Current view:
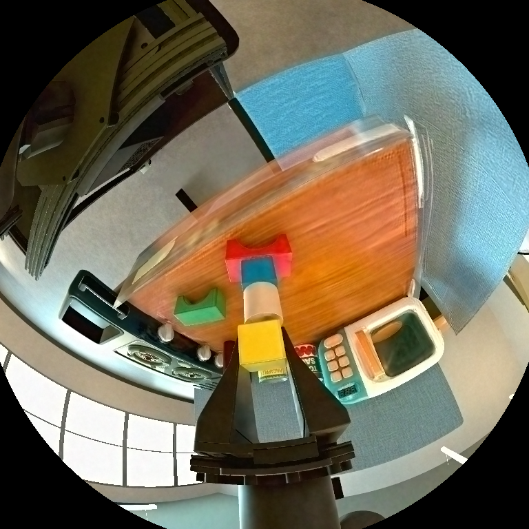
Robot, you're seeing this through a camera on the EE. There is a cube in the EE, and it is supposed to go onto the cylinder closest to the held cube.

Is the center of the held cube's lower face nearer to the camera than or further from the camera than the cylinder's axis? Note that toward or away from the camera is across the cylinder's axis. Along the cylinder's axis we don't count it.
Further

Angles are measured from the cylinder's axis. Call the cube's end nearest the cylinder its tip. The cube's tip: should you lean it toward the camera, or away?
away

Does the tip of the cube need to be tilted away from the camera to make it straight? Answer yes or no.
yes

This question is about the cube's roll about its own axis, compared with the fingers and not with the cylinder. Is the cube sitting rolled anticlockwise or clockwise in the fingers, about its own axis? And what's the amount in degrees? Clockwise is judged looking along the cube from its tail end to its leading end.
Anticlockwise, 1 degree

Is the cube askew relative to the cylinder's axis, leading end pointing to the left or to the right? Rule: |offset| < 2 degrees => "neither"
neither

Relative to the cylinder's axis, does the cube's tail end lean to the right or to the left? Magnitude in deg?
Right, 1 degree
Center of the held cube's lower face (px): [261, 329]
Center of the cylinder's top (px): [264, 323]
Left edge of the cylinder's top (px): [244, 325]
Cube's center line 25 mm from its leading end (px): [265, 362]
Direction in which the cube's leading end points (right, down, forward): [-0.12, -0.74, 0.66]
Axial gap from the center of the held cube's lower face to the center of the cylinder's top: 3.1 mm
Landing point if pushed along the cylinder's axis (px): [261, 325]
